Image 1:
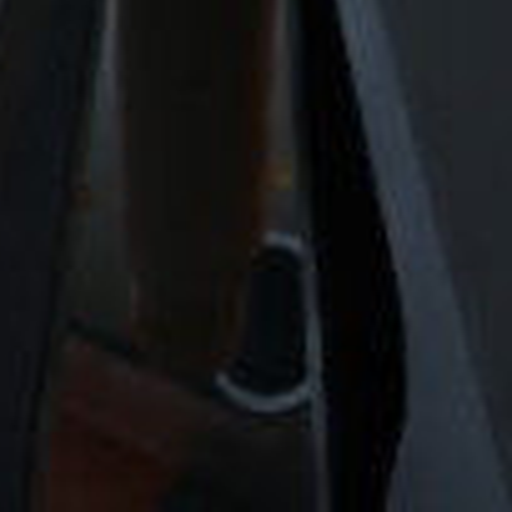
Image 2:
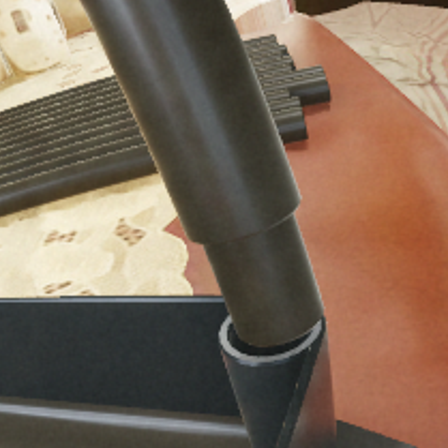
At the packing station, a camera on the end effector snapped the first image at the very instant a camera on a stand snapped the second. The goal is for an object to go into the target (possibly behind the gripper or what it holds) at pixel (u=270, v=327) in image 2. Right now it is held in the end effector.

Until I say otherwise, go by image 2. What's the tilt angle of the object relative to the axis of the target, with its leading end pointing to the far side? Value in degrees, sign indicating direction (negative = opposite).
-10
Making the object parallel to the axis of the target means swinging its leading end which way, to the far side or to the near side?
Far side
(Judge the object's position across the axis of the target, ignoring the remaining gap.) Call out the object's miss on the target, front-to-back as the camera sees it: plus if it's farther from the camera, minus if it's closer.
-8.7 mm
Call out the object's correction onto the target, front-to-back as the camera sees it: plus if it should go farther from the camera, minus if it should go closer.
+8.7 mm
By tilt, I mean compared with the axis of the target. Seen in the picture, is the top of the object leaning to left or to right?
left
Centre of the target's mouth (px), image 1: [268, 316]
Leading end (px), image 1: [188, 314]
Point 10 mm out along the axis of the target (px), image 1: [258, 276]
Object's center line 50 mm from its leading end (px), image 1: [197, 13]
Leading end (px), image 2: [281, 322]
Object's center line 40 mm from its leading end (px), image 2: [180, 61]
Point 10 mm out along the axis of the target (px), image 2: [258, 277]
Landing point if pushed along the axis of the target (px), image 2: [288, 358]
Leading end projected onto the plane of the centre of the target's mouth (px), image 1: [197, 342]
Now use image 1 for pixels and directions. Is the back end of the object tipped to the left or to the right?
right
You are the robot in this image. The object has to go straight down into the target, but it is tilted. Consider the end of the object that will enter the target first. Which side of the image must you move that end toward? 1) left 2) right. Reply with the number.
2
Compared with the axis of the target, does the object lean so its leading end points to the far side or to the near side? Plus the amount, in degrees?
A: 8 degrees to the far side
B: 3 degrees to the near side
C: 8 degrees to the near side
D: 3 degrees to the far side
B
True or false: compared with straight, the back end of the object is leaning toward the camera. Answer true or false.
false
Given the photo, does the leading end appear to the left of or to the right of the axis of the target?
Left
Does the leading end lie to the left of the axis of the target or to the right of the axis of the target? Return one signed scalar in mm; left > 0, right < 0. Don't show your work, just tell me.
8.8
